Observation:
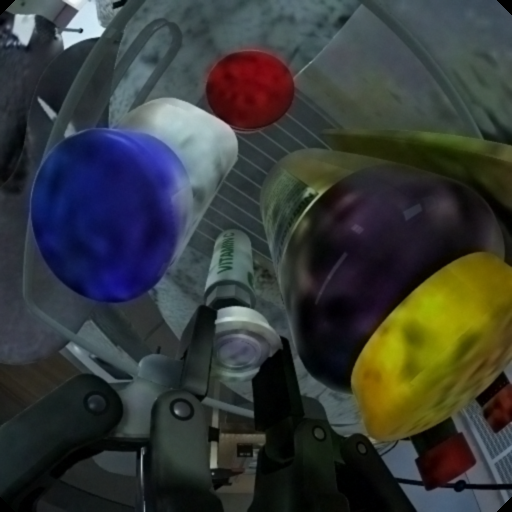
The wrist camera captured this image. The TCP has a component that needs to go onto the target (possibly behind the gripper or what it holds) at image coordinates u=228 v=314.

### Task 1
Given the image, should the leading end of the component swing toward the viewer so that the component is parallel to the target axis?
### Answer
Yes

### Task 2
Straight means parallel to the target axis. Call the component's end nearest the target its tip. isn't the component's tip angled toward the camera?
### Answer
no

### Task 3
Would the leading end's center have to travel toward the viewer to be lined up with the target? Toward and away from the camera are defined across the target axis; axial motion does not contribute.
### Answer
No

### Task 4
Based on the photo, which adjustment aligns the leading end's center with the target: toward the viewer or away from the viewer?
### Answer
Away

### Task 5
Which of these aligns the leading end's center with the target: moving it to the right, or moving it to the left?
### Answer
Left
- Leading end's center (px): (235, 333)
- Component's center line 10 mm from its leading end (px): (236, 350)
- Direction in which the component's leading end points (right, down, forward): [-0.09, -0.39, 0.91]
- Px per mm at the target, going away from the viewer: 1.5
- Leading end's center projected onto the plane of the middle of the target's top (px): (236, 304)
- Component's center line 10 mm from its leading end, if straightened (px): (235, 351)
